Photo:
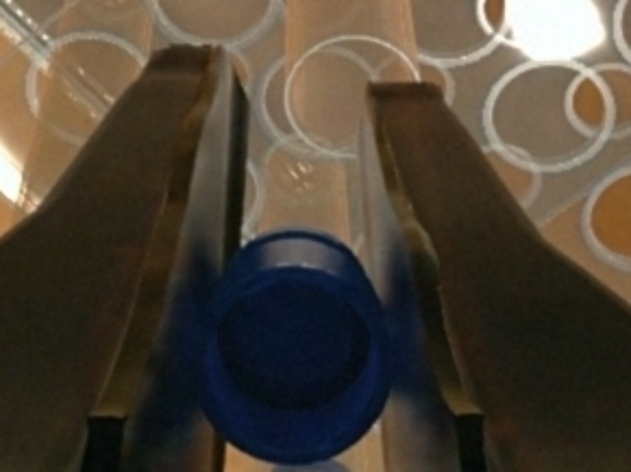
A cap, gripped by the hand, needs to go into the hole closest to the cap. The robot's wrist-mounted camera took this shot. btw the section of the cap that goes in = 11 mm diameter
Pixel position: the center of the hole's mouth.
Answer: (353, 96)

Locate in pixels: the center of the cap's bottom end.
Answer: (295, 295)

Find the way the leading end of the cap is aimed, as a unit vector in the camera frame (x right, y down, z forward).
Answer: [0.01, -0.03, 1.00]

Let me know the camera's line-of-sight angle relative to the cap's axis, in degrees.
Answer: 15.3

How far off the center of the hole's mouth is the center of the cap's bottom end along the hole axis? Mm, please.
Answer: 28 mm

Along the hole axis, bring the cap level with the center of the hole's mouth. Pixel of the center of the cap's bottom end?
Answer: (297, 98)

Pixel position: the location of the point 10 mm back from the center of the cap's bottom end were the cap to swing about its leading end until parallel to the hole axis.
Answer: (294, 385)

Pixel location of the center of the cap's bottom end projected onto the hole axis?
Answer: (362, 293)

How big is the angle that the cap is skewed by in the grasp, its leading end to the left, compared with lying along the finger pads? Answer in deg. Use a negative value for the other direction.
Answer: -0.1

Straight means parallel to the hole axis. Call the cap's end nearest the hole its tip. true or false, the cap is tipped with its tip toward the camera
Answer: false

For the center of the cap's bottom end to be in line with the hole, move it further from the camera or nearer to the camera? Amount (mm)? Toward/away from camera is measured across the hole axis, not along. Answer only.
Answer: 0 mm
